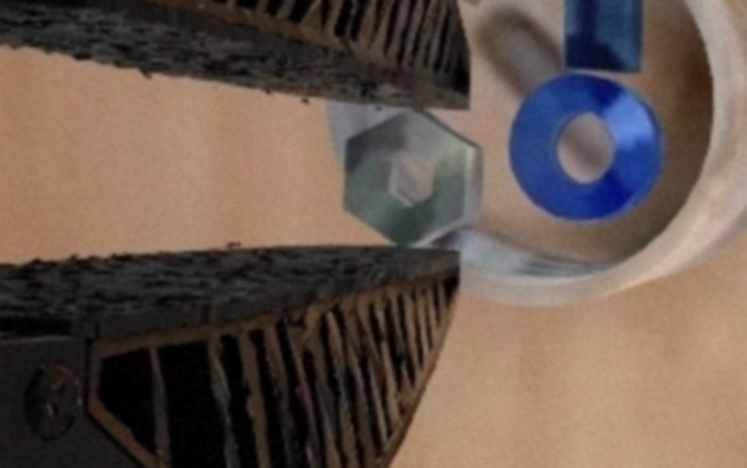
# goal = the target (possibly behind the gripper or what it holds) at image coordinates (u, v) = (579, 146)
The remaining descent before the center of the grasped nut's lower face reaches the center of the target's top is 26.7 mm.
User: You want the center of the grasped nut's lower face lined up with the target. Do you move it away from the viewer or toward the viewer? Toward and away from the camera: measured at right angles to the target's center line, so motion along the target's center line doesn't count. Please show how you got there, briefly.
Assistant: Leading end at (423, 178), target at (579, 146)
Gap along the axis ≈ 26.7 mm
Pushed straight on, it lands at (530, 188)
Its miss has a component of 43.7 px away from the viewer
Scale that way ≈ 8.99 px/mm
Offset = 43.7 / 8.99 = 4.9 mm
=> toward

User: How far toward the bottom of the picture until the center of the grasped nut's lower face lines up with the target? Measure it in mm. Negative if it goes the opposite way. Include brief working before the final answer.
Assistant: Leading end at (423, 178), target at (579, 146)
Gap along the axis ≈ 26.7 mm
Pushed straight on, it lands at (530, 188)
Its miss has a component of 47.0 px toward the bottom of the picture
Scale that way ≈ 9.21 px/mm
Offset = 47.0 / 9.21 = 5.1 mm
=> -5.1

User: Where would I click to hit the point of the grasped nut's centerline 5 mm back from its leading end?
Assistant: (404, 178)

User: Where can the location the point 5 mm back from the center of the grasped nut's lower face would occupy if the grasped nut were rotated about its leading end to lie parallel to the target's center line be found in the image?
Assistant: (400, 176)
